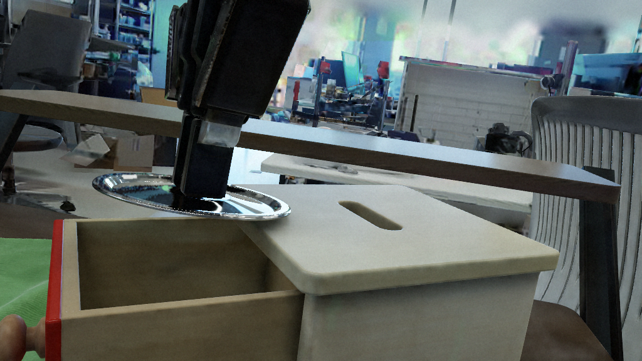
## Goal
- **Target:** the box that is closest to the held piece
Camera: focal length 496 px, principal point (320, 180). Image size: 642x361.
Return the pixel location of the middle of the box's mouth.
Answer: (203, 251)

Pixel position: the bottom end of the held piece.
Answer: (195, 199)

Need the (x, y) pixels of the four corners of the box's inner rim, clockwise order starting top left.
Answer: (75, 221), (271, 218), (350, 286), (79, 310)

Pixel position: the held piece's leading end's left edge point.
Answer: (108, 186)

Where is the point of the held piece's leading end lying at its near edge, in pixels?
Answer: (193, 217)

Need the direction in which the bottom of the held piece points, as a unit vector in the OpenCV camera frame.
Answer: [-0.19, 0.98, 0.10]

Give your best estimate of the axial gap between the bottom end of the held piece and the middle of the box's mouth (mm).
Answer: 22.8 mm

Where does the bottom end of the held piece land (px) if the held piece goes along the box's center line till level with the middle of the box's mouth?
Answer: (192, 241)

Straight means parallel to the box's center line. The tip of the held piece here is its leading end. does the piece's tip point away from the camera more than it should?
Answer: no

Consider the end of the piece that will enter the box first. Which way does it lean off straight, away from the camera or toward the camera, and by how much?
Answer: Toward the camera, 4.8°

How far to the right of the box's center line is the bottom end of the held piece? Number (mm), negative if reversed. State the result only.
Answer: -5.7

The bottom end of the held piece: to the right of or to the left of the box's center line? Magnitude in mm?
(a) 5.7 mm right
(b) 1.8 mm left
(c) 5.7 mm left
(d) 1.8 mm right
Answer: c

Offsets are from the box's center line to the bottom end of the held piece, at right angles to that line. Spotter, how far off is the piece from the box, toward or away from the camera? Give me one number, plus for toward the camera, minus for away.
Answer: -14.3 mm

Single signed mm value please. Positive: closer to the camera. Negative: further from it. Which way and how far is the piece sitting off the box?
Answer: -14.3

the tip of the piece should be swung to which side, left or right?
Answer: right
